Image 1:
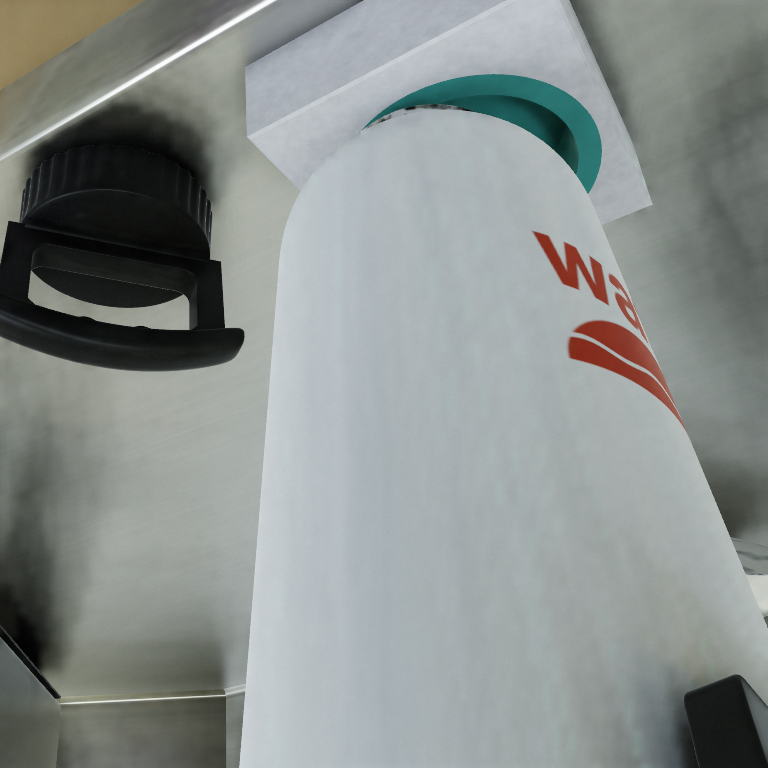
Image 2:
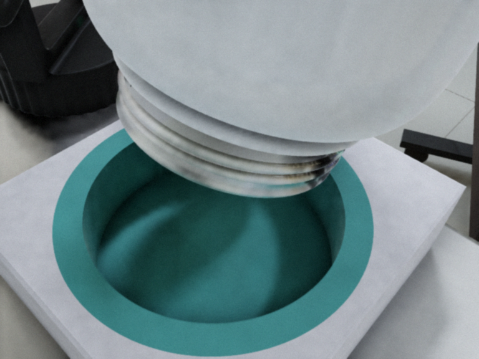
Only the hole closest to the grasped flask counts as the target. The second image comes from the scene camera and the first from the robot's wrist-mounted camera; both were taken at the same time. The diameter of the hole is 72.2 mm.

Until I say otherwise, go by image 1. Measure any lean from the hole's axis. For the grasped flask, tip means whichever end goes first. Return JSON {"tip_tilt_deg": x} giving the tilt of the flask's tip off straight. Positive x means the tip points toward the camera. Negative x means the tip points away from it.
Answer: {"tip_tilt_deg": -18}
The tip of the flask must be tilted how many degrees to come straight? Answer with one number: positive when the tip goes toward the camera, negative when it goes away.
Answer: +18°
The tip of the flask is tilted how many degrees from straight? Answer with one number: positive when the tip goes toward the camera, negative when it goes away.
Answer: -18°
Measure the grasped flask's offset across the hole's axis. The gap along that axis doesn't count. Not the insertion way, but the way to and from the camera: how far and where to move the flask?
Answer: 11.1 mm farther from the camera
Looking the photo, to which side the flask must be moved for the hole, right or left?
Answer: Right
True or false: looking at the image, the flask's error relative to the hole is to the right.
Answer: False
